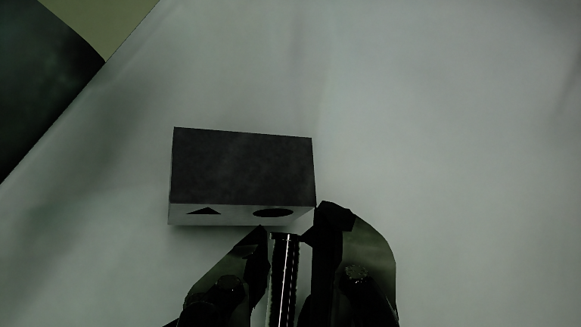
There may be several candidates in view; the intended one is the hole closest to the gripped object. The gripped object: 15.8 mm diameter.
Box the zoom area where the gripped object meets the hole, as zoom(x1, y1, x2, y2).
zoom(210, 167, 370, 327)
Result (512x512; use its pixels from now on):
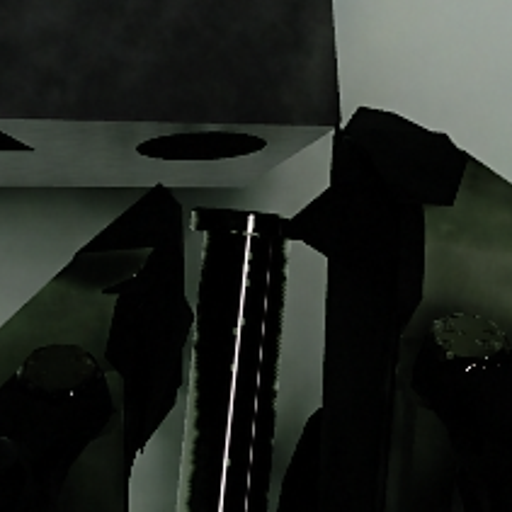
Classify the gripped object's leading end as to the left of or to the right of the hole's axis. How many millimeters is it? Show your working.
Leading end at (249, 212), hole at (201, 146)
Gap along the axis ≈ 9.9 mm
Pushed straight in, it lands at (246, 141)
Its miss has a component of 45.1 px to the right
Scale that way ≈ 7.14 px/mm
Offset = 45.1 / 7.14 = 6.3 mm
Final answer: Right, 6.3 mm
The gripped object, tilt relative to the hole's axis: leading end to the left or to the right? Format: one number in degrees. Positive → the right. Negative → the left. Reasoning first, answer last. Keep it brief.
Leading end at (249, 212)
30 mm back along its center line: (228, 442)
If it were straight, that would be at (261, 445)
The difference has a component of 32.9 px to the left
At about 7.67 px/mm, that's 32.9 / 7.67 = 4.3 mm
Its rear end leans asin(4.3 / 30) = 8° that way, so its leading end points to the right
Final answer: 8
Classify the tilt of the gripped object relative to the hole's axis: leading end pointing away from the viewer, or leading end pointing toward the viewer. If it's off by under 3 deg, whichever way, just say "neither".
Toward
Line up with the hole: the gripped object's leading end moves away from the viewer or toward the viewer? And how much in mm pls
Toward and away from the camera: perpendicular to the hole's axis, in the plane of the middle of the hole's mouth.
Away, 2.0 mm
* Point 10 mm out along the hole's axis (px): (204, 218)
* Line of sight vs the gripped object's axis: 88 deg
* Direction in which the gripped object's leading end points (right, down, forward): [0.09, -0.97, 0.20]
